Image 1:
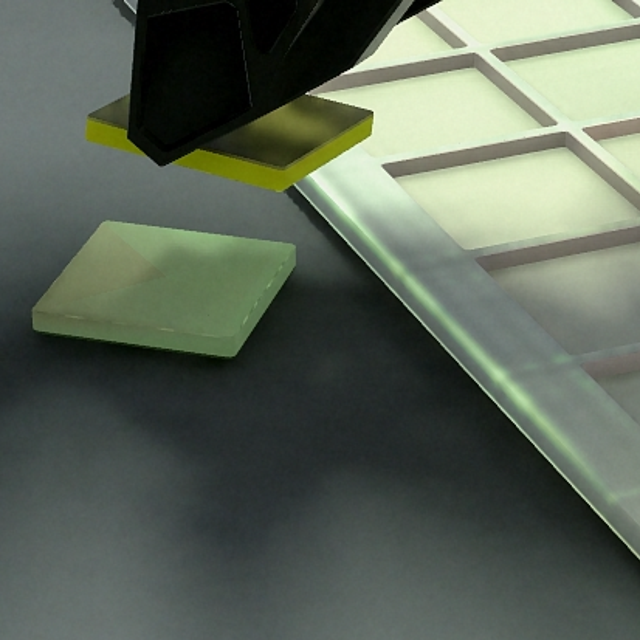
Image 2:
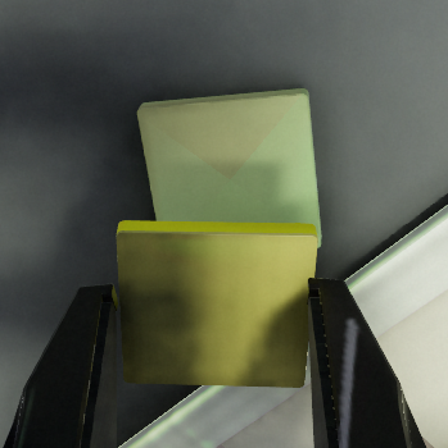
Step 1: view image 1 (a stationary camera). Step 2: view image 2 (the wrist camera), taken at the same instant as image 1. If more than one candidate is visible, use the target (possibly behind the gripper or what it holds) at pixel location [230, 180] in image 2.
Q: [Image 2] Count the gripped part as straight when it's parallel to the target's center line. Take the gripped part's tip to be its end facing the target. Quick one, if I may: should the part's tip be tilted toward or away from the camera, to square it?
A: Away
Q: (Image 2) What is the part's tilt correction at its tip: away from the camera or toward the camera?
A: The tip needs 2° away from the camera.
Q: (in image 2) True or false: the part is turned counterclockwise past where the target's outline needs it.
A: False
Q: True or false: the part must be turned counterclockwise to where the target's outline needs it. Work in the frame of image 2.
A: True
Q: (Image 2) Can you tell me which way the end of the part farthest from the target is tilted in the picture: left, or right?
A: Right
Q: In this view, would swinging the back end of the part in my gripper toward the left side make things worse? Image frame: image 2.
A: No
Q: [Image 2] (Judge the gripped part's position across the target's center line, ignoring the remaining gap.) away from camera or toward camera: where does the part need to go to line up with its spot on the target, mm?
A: toward camera, 9.1 mm
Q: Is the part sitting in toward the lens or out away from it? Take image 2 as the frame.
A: out
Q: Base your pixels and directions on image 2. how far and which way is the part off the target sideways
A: 2.4 mm right
